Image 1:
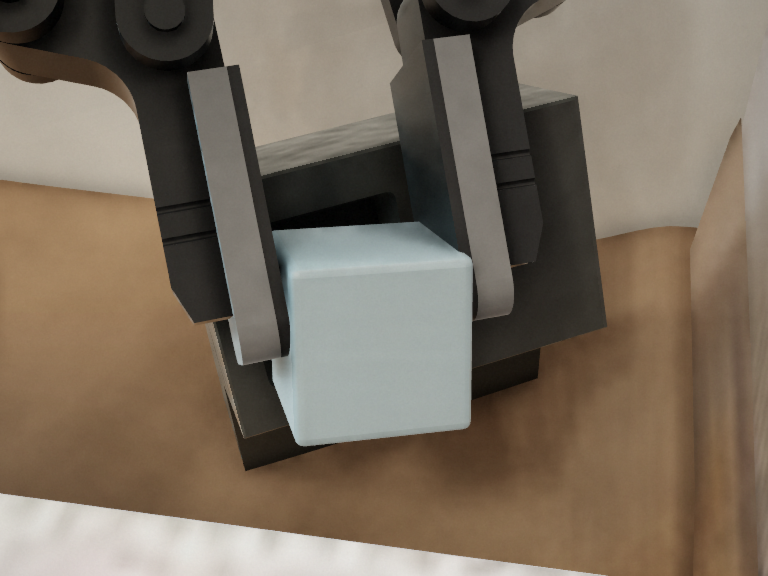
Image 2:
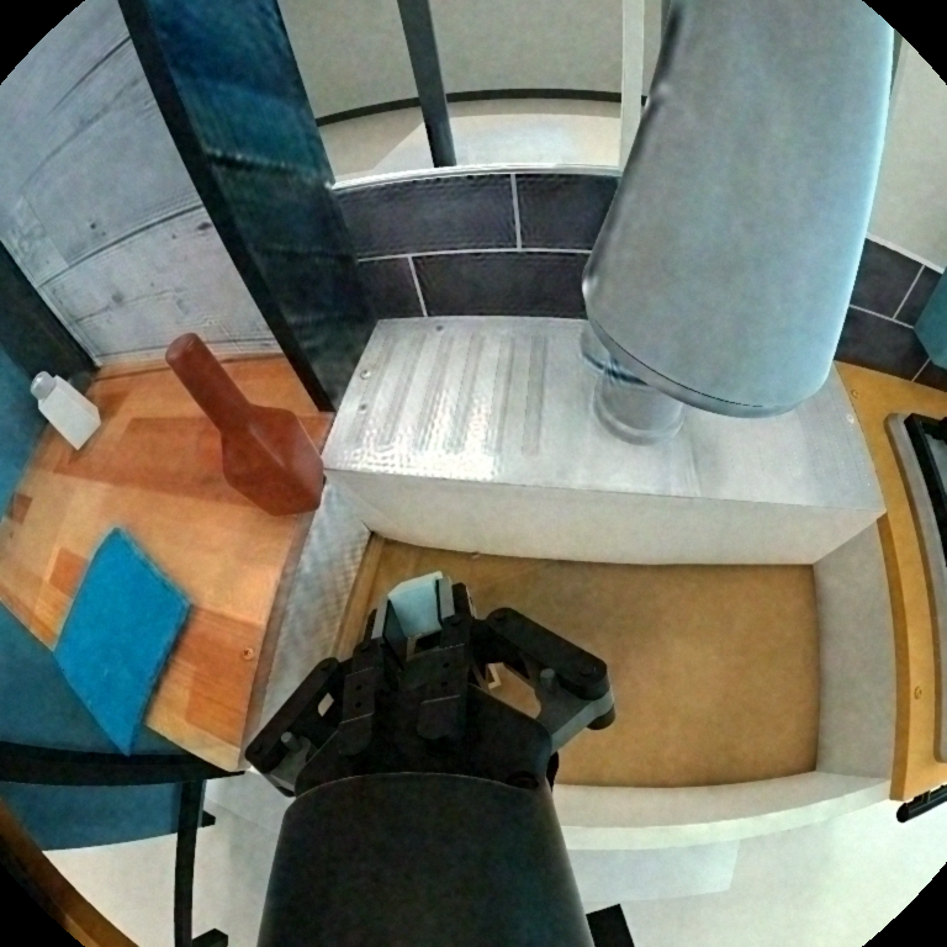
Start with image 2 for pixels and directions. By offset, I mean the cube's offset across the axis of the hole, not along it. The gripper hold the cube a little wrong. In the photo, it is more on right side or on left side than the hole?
Left side
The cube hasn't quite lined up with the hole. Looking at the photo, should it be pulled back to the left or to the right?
It should be pulled back to the right.
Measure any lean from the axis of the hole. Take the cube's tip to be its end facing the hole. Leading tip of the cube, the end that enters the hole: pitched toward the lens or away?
Away
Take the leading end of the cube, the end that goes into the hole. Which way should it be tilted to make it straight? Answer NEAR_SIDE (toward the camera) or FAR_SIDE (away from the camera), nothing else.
NEAR_SIDE
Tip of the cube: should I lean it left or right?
Right.
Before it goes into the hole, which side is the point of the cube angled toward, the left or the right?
It's angled toward the left.
